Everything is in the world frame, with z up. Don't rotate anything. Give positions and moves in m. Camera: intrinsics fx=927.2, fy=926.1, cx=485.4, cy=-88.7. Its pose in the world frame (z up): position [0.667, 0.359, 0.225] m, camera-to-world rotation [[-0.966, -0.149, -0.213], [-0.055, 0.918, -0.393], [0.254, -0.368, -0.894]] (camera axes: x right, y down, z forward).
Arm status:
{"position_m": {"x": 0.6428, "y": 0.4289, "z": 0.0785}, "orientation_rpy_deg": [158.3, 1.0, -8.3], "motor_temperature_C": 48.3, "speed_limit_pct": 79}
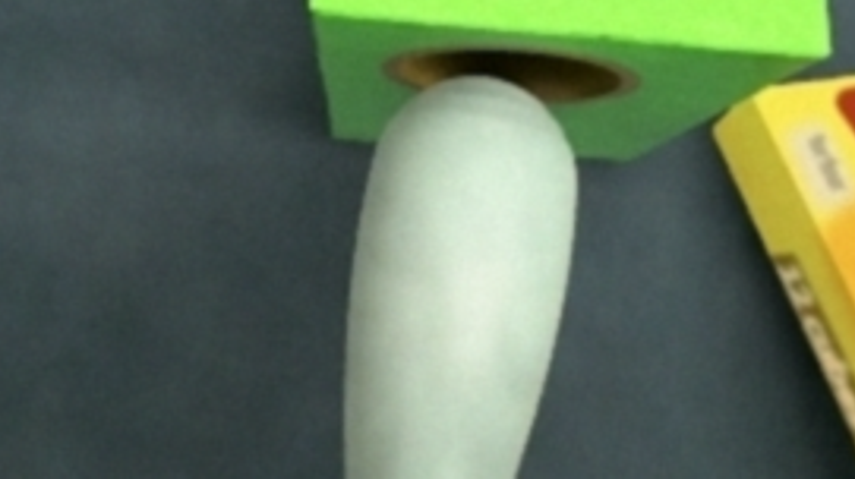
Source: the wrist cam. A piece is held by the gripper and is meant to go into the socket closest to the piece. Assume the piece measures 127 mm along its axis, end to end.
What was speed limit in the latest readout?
79%

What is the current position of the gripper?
{"x": 0.6428, "y": 0.4289, "z": 0.0785}
